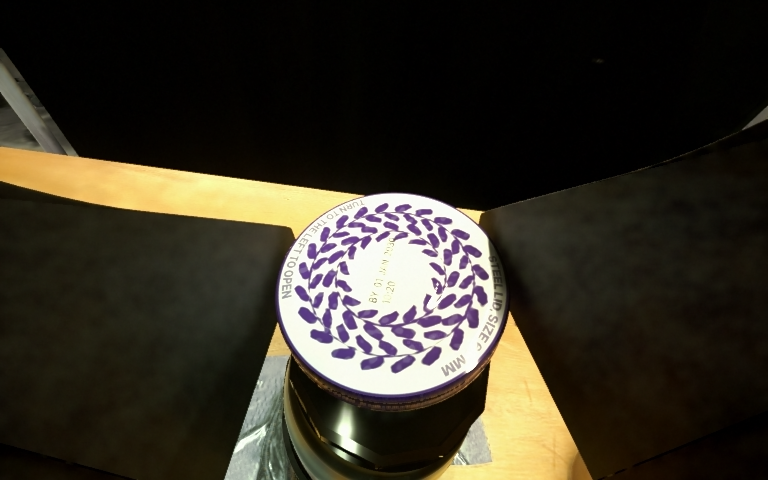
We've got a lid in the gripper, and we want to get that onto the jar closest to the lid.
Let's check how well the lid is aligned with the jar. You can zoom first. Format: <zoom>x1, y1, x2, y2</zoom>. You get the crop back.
<zoom>160, 50, 590, 480</zoom>
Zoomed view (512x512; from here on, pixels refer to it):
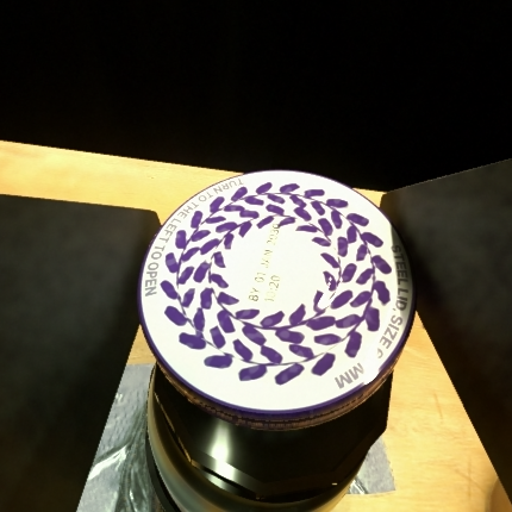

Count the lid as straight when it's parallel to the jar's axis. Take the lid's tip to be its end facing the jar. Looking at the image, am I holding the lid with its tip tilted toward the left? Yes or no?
No

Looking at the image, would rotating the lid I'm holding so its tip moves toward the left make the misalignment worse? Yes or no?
No

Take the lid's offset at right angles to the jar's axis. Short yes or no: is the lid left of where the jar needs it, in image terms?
Yes

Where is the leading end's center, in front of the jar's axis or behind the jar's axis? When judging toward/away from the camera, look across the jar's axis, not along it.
behind

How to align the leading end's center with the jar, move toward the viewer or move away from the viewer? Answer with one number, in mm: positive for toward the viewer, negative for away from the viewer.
11.7

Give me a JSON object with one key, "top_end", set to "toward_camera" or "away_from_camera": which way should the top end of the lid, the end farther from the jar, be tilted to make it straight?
{"top_end": "away_from_camera"}

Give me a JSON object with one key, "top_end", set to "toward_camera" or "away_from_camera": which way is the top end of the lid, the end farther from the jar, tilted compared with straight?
{"top_end": "toward_camera"}

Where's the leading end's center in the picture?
(275, 281)

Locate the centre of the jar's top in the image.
(277, 344)

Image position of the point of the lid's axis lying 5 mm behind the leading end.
(274, 271)

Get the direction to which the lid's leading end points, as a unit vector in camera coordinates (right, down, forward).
[0.06, 0.61, 0.79]

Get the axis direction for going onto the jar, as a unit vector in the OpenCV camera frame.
[-0.14, 0.67, 0.73]

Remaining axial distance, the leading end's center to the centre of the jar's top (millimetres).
9.4 mm

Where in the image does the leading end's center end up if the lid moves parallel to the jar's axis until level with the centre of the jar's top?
(270, 300)

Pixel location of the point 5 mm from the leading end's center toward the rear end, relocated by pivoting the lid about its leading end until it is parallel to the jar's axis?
(278, 270)
